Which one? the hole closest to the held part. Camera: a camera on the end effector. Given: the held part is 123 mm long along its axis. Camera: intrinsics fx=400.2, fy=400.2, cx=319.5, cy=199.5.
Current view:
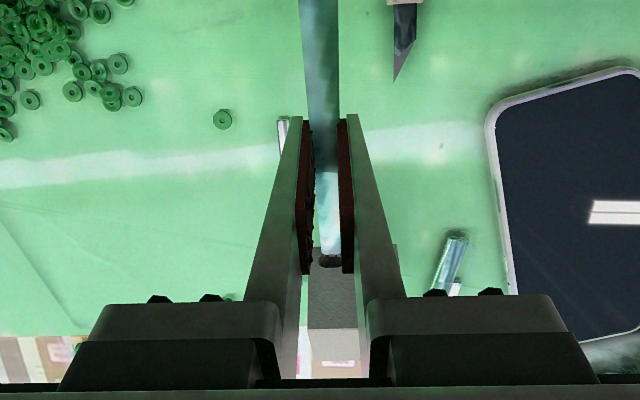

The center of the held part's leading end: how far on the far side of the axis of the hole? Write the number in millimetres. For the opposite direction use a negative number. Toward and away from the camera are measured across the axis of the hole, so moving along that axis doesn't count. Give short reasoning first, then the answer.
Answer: Leading end at (331, 251), hole at (331, 260)
Gap along the axis ≈ 4.0 mm
Pushed straight in, it lands at (331, 255)
Its miss has a component of 5.2 px farther from the camera
Scale that way ≈ 1.98 px/mm
Offset = 5.2 / 1.98 = 2.6 mm
=> 2.6
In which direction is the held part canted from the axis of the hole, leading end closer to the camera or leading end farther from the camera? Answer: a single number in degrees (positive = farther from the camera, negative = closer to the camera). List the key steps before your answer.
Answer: If it were straight, the held part would be seen about 30° from end-on
It's seen about 30° from end-on
Its tail end leans 30 - 30 = 0°
=> 0
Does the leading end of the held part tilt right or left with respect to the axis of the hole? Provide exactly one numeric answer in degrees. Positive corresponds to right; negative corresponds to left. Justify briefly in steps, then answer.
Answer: Leading end at (331, 251)
50 mm back along its center line: (327, 177)
If it were straight, that would be at (326, 177)
The difference has a component of 1.3 px right
At about 2.92 px/mm, that's 1.3 / 2.92 = 0.4 mm
Its tail end leans asin(0.4 / 50) = 0° that way
=> 0
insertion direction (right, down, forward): [0.06, 0.60, 0.80]
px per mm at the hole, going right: 2.2
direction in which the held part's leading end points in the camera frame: [0.05, 0.60, 0.80]
